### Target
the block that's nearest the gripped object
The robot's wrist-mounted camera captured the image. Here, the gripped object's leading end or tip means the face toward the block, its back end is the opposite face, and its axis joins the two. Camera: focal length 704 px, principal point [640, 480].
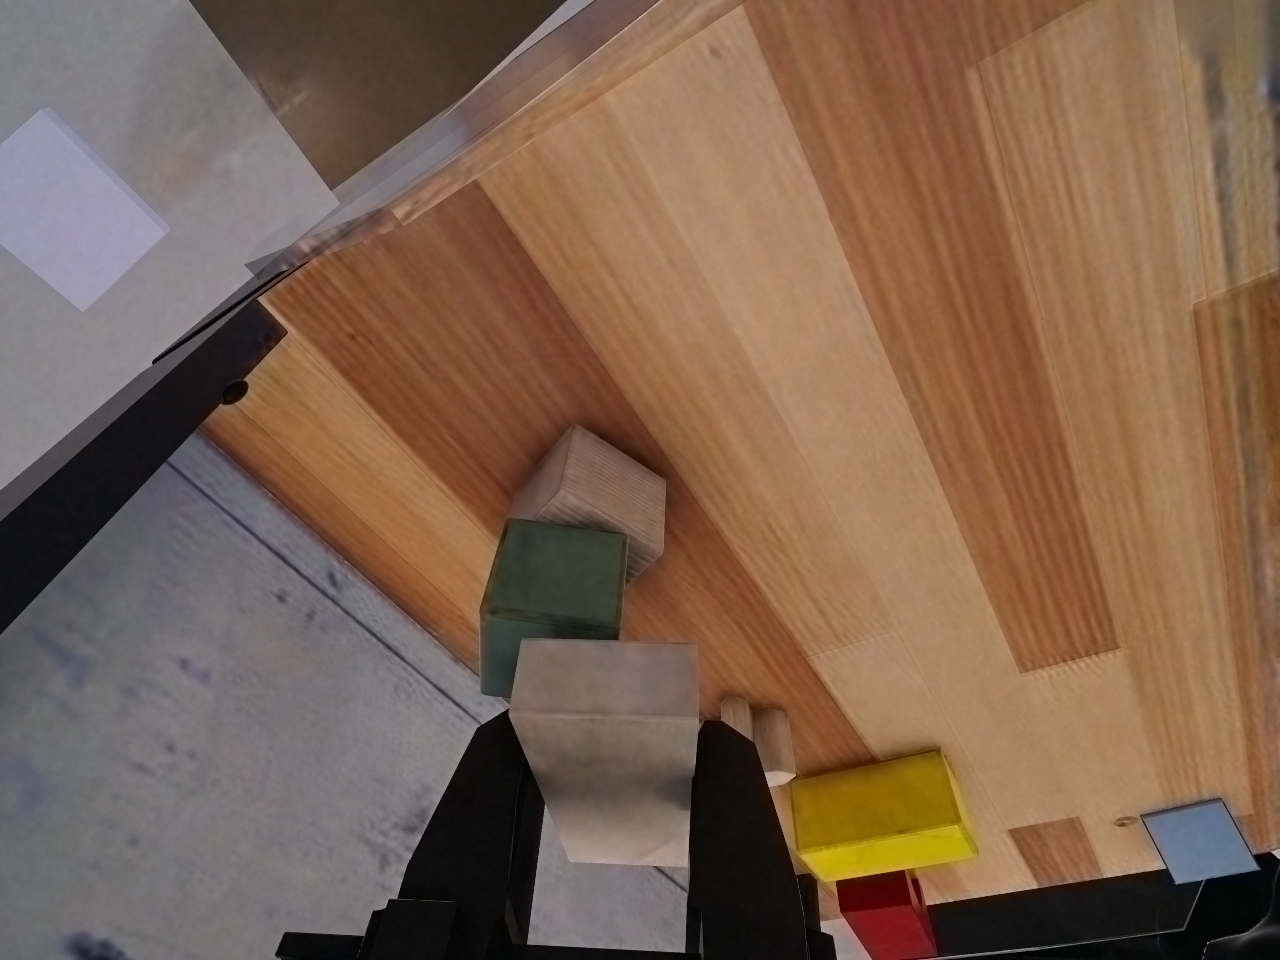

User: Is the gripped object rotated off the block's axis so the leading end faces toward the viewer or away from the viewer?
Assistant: toward
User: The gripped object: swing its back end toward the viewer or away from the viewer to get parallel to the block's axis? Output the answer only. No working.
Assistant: toward
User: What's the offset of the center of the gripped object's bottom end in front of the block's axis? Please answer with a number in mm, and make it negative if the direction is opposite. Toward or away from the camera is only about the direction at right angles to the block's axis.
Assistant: -11.6
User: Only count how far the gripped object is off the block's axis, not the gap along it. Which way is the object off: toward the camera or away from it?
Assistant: Away from the camera, 11.6 mm.
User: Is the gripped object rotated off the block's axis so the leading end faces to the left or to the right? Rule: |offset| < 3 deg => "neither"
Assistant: neither
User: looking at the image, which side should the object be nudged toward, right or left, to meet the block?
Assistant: left
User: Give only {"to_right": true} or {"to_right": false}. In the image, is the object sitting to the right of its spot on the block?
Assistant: {"to_right": true}
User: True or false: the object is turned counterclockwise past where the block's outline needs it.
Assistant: True
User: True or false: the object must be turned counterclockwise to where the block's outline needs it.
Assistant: False
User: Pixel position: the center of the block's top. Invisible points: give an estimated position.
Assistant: [545, 665]
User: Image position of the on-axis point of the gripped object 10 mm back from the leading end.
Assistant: [619, 789]
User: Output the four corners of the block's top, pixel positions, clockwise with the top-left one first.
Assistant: [475, 610], [622, 628], [606, 713], [477, 697]
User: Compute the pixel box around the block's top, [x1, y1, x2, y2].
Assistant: [475, 610, 622, 713]
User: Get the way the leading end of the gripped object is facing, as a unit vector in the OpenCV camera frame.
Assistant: [0.05, -0.75, 0.66]
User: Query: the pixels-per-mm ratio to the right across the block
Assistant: 4.7
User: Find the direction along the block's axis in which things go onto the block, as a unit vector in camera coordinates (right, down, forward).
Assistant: [0.05, -0.63, 0.78]
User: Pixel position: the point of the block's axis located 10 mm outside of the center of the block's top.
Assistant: [538, 706]
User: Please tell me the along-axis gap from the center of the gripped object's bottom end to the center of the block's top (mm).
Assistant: 8.5 mm
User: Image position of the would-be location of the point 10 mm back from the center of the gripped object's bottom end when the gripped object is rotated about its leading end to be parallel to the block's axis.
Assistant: [618, 786]
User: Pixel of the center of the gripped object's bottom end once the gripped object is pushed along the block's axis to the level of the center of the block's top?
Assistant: [625, 706]
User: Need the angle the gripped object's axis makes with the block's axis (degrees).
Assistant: 9.9 deg
